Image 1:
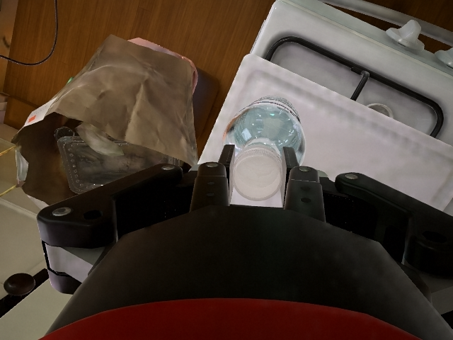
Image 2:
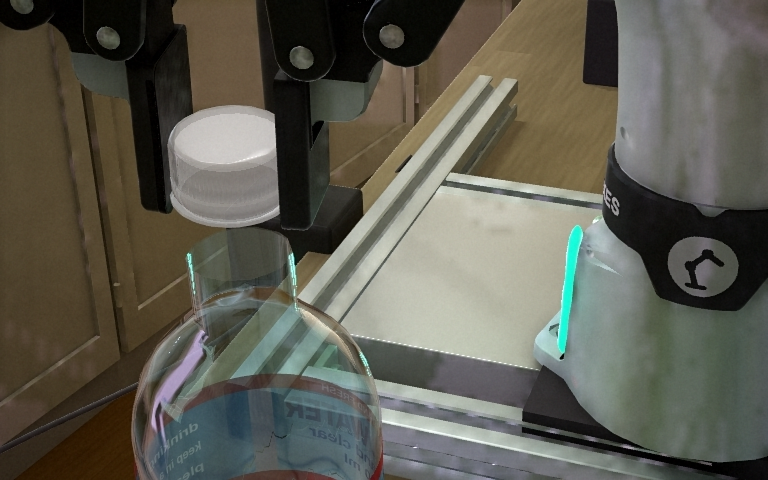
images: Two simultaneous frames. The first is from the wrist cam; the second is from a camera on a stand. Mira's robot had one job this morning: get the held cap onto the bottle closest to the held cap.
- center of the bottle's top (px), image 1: (259, 161)
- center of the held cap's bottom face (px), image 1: (257, 168)
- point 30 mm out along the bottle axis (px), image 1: (255, 175)
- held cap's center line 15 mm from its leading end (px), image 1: (256, 179)
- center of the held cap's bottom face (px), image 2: (233, 190)
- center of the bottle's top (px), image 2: (239, 252)
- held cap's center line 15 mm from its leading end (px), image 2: (228, 133)
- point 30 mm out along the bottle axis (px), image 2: (227, 134)
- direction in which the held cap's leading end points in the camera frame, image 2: [0.00, 0.80, 0.60]
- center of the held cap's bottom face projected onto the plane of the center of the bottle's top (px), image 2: (240, 253)
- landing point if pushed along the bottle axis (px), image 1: (259, 162)
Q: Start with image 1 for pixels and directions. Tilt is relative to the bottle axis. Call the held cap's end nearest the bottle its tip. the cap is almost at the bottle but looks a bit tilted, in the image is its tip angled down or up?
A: its tip is angled up.
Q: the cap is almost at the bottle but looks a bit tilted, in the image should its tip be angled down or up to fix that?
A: its tip should be angled down.
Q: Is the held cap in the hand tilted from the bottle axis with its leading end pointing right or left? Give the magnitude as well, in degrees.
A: left, 3 degrees
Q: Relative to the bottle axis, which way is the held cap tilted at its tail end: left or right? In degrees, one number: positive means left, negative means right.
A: -3
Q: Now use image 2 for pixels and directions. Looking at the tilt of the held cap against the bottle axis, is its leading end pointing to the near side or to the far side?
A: far side
